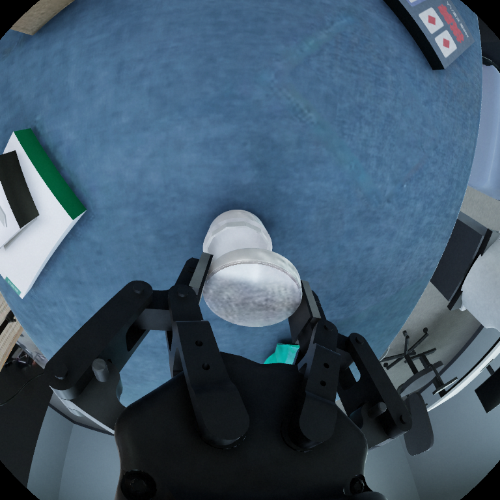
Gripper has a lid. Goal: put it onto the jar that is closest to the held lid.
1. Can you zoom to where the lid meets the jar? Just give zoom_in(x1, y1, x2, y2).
zoom_in(150, 160, 330, 340)
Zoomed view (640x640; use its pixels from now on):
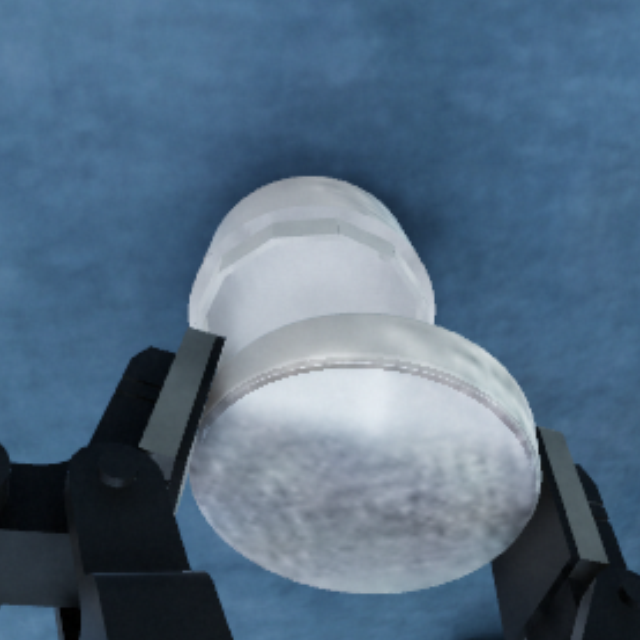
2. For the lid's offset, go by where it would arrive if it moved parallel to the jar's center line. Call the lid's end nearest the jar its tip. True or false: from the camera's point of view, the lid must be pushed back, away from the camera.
True
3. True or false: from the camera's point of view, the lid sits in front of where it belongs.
True
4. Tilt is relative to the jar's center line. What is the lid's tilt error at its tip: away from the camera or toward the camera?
The tip is off by 5° toward the camera.
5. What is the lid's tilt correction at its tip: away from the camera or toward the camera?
The tip needs 5° away from the camera.
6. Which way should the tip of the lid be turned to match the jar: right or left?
Left
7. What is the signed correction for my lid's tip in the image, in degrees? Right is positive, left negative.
-8°
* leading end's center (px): (366, 445)
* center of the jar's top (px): (314, 341)
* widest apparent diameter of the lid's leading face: 334 px
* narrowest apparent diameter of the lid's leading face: 236 px
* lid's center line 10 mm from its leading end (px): (363, 489)
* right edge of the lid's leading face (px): (534, 442)
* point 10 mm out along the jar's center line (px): (315, 368)
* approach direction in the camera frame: [-0.08, -0.51, 0.86]
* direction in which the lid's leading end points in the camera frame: [0.06, -0.60, 0.80]
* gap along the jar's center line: 39.0 mm
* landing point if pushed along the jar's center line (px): (349, 324)
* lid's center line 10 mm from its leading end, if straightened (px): (372, 485)
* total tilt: 10°
